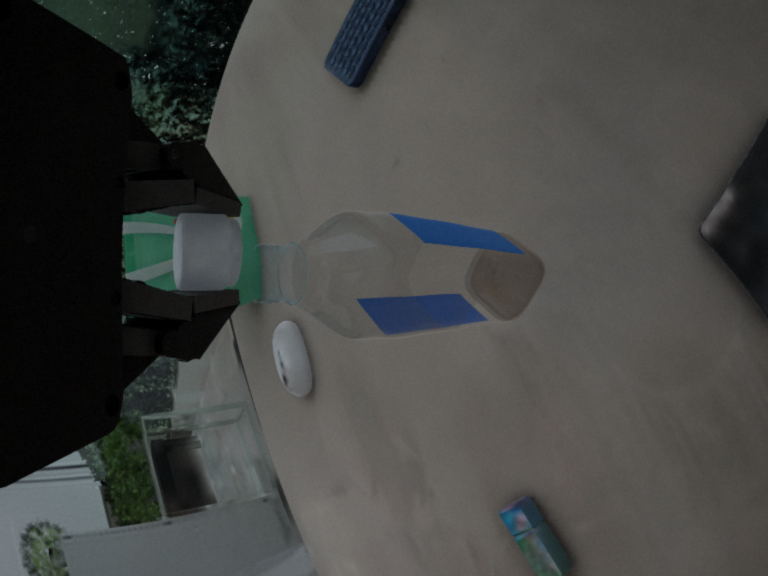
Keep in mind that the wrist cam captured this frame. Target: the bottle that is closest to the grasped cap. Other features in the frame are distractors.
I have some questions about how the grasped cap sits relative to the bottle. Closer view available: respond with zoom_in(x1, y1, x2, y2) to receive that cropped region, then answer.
zoom_in(130, 180, 290, 340)
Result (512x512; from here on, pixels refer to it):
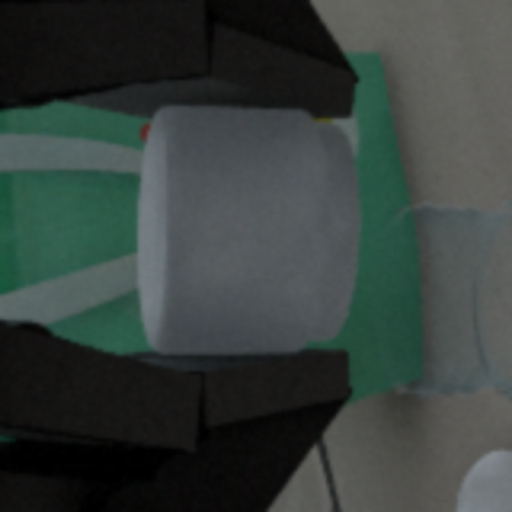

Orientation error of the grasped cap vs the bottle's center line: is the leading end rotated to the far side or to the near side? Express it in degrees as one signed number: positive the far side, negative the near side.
-1.1

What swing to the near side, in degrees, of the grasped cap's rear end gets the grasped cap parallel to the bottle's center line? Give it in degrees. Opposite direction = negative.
1.1

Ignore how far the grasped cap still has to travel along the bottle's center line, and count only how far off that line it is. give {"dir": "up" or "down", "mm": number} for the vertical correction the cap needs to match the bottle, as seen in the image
{"dir": "down", "mm": 9}

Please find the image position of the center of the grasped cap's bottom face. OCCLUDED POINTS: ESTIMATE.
(328, 231)

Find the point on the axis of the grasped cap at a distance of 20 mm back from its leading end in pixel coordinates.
(184, 229)

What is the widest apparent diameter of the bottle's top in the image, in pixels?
194 px

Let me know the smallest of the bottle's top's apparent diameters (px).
69 px

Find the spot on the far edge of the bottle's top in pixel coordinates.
(380, 297)

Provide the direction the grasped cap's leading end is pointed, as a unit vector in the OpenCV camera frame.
[0.78, -0.02, 0.63]

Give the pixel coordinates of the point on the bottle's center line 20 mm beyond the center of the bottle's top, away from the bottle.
(273, 299)

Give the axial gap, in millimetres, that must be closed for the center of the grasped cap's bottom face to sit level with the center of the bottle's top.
12 mm

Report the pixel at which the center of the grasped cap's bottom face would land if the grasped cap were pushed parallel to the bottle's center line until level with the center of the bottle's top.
(410, 233)

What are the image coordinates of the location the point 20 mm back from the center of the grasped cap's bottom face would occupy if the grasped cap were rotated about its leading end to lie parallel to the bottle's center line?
(184, 228)
